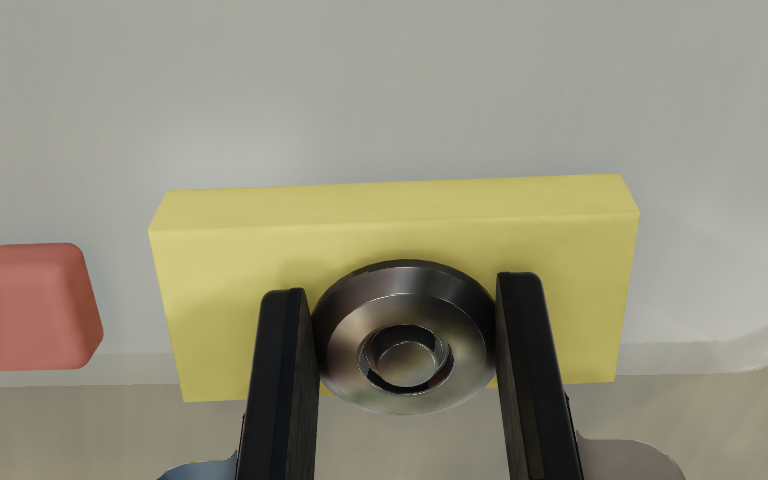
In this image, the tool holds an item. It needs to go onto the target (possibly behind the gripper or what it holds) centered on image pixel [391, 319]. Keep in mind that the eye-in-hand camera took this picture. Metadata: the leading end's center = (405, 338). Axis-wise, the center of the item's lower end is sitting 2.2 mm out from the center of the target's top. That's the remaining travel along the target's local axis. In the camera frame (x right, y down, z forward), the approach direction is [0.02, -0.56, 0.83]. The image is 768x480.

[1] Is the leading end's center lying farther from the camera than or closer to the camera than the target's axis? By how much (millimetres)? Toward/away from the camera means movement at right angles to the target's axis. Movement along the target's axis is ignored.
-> Farther, 2.4 mm
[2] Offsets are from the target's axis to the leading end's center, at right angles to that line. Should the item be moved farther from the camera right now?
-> No
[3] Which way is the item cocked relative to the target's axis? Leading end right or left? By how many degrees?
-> Left, 1°
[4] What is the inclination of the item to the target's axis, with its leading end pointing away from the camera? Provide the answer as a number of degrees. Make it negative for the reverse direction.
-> 0
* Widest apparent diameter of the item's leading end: 198 px
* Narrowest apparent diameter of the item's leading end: 151 px
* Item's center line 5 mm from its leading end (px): (406, 358)
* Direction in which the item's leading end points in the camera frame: [0.01, -0.55, 0.83]
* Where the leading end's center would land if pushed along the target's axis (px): (405, 330)
